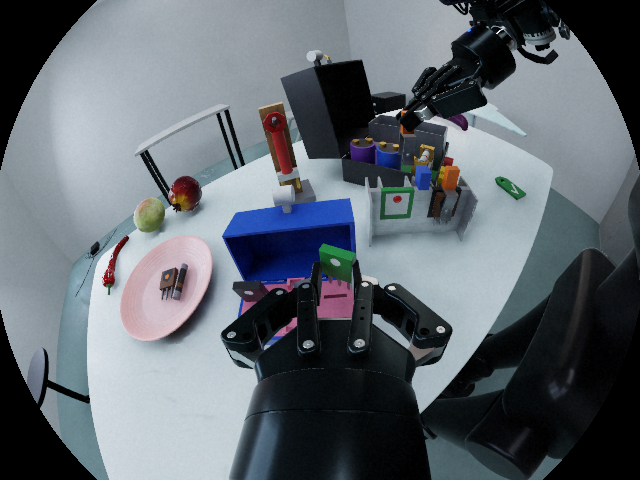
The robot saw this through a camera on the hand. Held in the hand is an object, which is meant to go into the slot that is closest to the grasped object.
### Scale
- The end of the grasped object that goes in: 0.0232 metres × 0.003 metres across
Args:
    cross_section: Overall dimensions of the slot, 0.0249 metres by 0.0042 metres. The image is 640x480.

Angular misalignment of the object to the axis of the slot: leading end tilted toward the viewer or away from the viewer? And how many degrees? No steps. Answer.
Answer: 1° toward

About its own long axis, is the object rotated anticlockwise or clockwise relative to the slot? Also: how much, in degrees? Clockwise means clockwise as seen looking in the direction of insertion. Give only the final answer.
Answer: 27° clockwise

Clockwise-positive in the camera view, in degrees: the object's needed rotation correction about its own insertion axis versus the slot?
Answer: -27°

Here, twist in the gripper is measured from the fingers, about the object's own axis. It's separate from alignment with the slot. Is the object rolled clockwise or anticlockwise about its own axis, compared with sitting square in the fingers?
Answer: Clockwise

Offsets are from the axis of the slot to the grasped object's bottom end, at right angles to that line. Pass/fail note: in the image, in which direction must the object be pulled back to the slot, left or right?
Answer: Left

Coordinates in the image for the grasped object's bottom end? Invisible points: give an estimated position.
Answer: (339, 286)

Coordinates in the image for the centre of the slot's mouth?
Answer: (335, 296)

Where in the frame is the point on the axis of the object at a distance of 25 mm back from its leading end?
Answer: (338, 272)

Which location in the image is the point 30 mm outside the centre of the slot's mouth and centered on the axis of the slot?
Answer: (332, 281)

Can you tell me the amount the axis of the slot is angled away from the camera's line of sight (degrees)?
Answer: 29

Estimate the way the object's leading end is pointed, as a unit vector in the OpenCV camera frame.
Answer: [0.11, 0.69, 0.71]

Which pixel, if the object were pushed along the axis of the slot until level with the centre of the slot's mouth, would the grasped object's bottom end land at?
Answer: (340, 294)
